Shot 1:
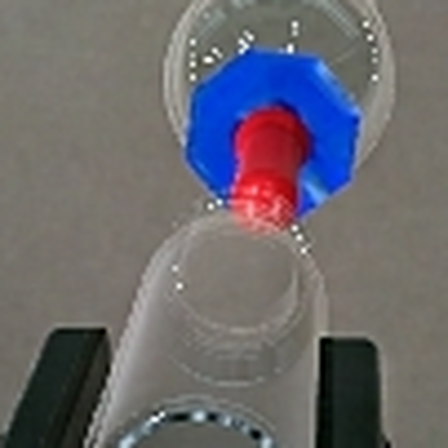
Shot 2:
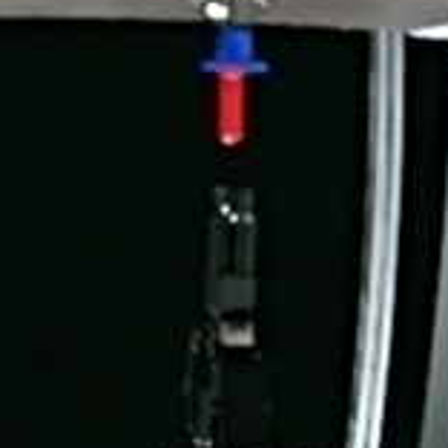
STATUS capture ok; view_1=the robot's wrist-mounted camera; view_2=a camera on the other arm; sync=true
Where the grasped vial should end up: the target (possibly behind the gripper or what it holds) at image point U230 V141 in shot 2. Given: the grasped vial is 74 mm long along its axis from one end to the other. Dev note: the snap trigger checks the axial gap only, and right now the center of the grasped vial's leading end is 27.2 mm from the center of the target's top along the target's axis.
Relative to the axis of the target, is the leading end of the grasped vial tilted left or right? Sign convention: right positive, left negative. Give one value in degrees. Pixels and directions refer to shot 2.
0
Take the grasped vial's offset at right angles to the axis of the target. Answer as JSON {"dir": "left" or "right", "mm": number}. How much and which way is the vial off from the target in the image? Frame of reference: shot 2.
{"dir": "right", "mm": 2.7}
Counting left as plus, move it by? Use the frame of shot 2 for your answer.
2.7 mm
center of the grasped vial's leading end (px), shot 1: [241, 255]
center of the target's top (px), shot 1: [263, 211]
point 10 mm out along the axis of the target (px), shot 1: [260, 230]
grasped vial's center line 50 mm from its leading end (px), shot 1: [214, 410]
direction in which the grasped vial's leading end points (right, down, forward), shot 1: [0.02, -0.20, 0.98]
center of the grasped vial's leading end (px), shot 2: [233, 188]
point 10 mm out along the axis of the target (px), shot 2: [230, 158]
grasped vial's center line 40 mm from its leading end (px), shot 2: [231, 255]
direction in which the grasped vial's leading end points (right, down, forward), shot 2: [0.01, -0.99, -0.11]
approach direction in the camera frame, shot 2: [0.01, -0.99, -0.11]
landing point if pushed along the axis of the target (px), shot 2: [235, 142]
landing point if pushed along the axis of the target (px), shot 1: [251, 199]
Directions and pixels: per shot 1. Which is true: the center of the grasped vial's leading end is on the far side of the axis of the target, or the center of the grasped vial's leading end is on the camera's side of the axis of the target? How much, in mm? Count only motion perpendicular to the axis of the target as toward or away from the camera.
camera's side, 1.9 mm
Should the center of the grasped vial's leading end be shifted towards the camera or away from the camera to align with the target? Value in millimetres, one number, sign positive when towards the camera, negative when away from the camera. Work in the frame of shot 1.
-1.9
